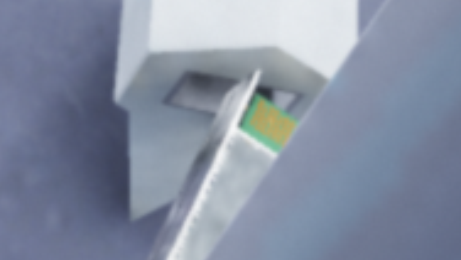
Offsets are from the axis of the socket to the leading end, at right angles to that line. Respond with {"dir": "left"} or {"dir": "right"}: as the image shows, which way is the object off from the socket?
{"dir": "right"}
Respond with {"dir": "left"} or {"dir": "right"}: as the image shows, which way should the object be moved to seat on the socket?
{"dir": "left"}
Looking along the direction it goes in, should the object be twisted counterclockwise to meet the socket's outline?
Yes.
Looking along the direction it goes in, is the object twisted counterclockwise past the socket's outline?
No.
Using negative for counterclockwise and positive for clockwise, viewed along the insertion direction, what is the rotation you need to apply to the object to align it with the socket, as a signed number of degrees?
-7°
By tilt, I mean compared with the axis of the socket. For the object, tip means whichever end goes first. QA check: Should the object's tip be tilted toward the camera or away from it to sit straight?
The tip should be tilted 10° toward the camera.
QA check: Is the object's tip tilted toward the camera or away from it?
The tip is tilted 10° away from the camera.
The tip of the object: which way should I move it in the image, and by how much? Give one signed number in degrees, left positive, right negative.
18°
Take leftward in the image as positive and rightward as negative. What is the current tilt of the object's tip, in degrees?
-18°
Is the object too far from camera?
No
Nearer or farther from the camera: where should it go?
farther
